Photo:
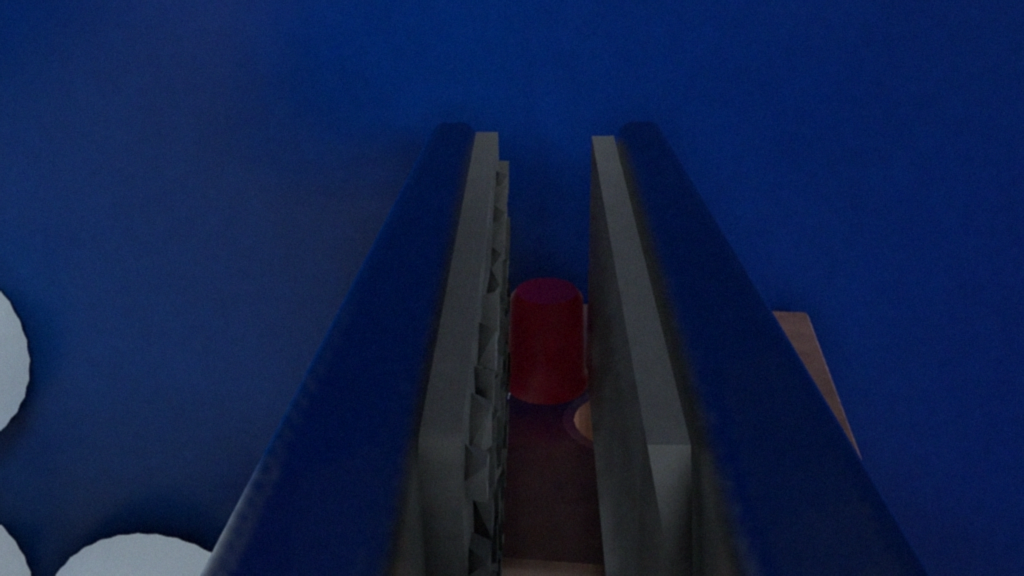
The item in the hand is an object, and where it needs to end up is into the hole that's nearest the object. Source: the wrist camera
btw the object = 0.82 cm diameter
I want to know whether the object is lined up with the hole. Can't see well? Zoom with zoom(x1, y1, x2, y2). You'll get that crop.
zoom(350, 126, 800, 576)
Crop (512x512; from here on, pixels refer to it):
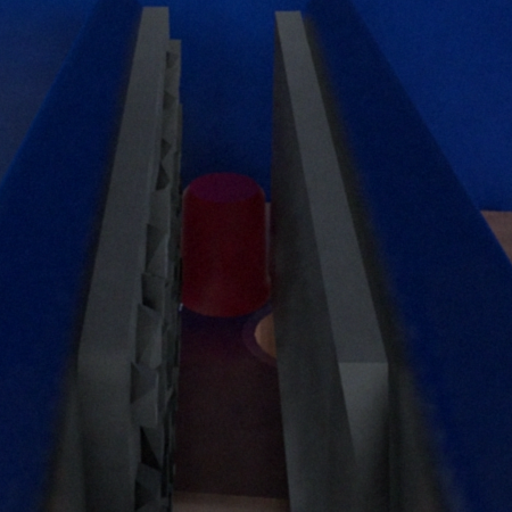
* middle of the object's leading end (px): (223, 291)
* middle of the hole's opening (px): (321, 334)
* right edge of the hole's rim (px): (388, 336)
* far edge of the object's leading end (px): (225, 267)
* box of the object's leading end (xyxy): [175, 267, 271, 317]
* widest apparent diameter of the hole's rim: 133 px
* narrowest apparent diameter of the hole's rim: 65 px
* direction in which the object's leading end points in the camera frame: [0.01, 0.90, 0.43]
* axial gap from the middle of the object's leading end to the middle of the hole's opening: 4 mm
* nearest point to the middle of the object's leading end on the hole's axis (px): (322, 290)
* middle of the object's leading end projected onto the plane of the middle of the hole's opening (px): (223, 335)
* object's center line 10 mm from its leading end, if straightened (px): (222, 184)
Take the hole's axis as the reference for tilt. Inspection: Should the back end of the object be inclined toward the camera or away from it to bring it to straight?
The back end should be inclined 4° away from the camera.
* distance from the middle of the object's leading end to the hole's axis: 9 mm
